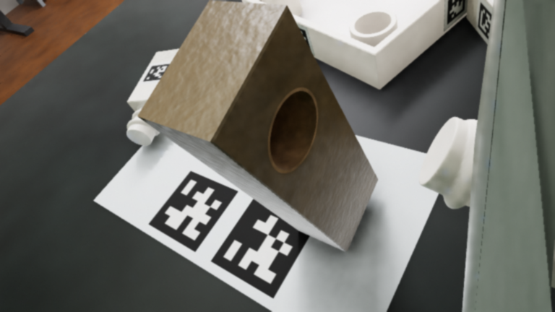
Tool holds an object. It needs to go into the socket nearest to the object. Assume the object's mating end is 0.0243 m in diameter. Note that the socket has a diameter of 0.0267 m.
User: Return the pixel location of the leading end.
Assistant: [436, 151]
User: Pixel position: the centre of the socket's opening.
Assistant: [295, 131]
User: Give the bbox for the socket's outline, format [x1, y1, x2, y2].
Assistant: [270, 91, 316, 170]
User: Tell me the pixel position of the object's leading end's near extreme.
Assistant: [445, 155]
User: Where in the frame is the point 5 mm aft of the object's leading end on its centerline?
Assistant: [455, 158]
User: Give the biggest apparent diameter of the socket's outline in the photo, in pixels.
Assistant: 81 px
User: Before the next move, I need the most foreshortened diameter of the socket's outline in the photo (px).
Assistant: 42 px
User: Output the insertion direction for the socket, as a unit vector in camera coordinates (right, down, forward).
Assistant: [-0.80, -0.27, 0.54]
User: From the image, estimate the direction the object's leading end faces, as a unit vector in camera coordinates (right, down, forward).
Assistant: [-0.90, -0.41, 0.14]
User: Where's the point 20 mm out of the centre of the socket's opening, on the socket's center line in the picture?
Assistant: [349, 146]
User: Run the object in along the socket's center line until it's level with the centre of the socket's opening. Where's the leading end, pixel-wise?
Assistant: [296, 115]
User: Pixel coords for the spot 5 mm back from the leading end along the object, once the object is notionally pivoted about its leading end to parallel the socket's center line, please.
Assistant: [456, 156]
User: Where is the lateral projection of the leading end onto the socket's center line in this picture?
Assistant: [432, 169]
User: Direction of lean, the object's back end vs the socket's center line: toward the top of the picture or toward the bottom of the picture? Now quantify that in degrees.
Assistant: Down, 9 degrees
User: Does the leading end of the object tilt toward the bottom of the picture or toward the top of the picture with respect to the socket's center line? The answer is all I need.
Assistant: Up
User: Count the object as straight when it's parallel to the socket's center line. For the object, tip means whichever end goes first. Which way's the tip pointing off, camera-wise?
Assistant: Toward the camera.
